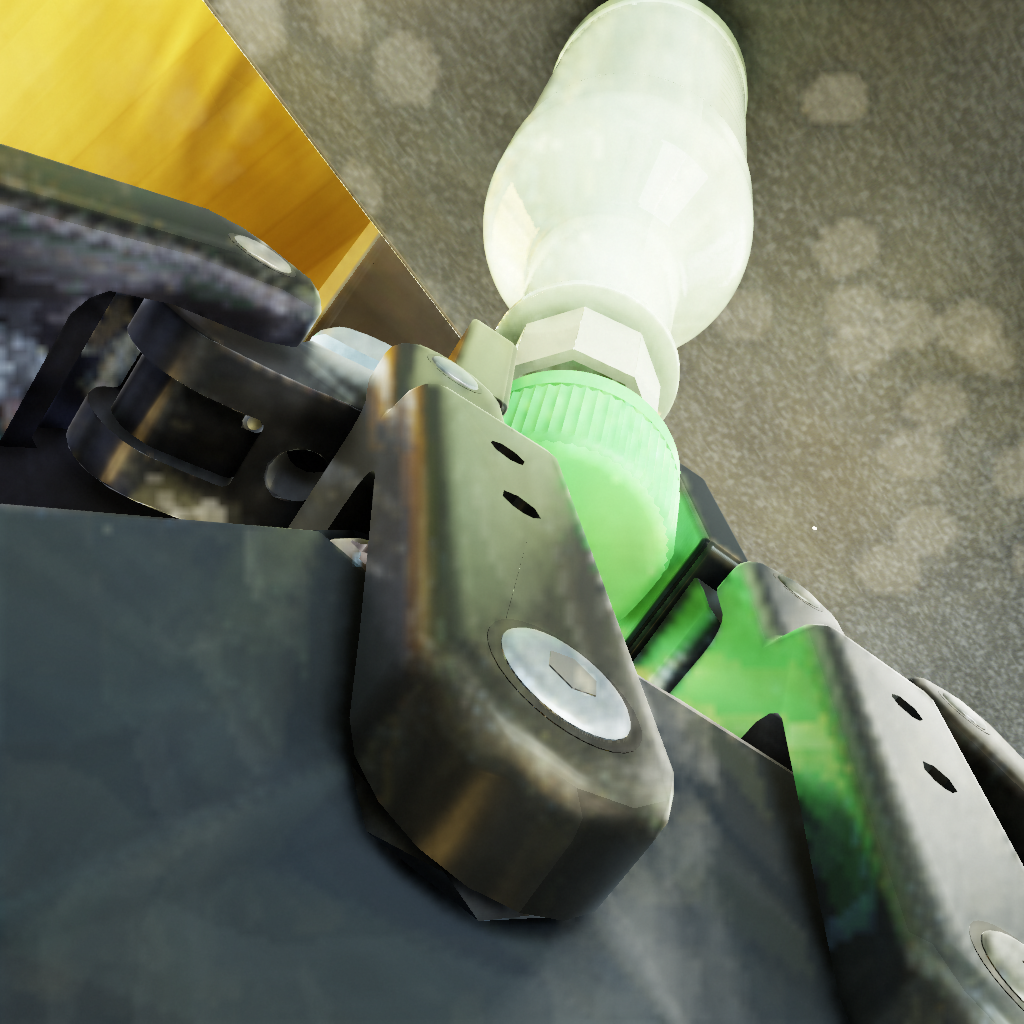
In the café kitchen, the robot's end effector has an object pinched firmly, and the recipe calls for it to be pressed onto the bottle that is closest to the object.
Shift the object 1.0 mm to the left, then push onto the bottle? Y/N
No. Tilt the object's back end 2 degrees further from the camera, pivoting on its leading end. Then make that move, and guide it straight on.

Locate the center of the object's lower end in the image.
(568, 470)

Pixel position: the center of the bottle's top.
(569, 425)

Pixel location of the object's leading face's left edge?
(461, 445)

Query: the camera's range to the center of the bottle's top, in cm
13.4 cm

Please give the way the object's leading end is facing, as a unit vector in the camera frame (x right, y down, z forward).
[0.17, -0.54, 0.83]

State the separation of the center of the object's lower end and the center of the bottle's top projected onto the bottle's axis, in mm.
9.9 mm

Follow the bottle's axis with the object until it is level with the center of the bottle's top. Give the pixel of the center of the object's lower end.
(577, 427)

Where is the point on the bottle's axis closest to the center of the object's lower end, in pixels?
(559, 468)
